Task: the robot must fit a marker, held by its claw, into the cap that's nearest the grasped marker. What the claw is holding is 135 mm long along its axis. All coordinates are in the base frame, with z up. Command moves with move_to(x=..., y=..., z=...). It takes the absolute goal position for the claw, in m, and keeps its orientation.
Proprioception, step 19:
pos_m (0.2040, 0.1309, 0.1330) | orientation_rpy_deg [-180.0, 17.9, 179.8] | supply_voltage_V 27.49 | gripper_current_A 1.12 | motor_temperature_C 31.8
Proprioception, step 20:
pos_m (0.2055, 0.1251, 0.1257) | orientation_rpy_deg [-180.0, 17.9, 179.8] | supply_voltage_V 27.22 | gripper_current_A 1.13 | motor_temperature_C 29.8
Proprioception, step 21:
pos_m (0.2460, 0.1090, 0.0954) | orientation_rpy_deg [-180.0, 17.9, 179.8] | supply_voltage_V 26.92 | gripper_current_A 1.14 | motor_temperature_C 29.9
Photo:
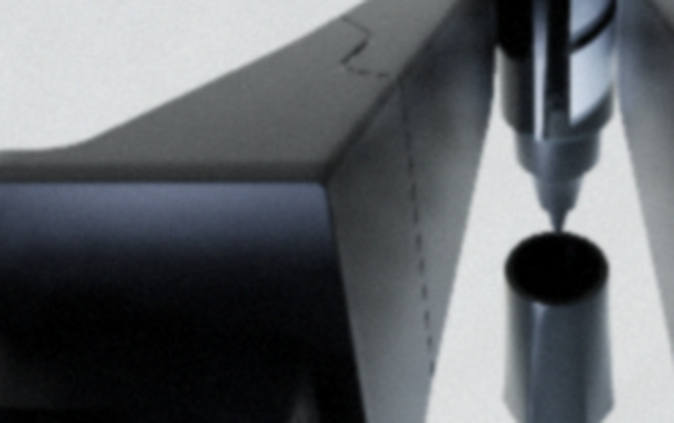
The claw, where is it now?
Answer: (0.2460, 0.1090, 0.0954)
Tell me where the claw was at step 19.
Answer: (0.2040, 0.1309, 0.1330)
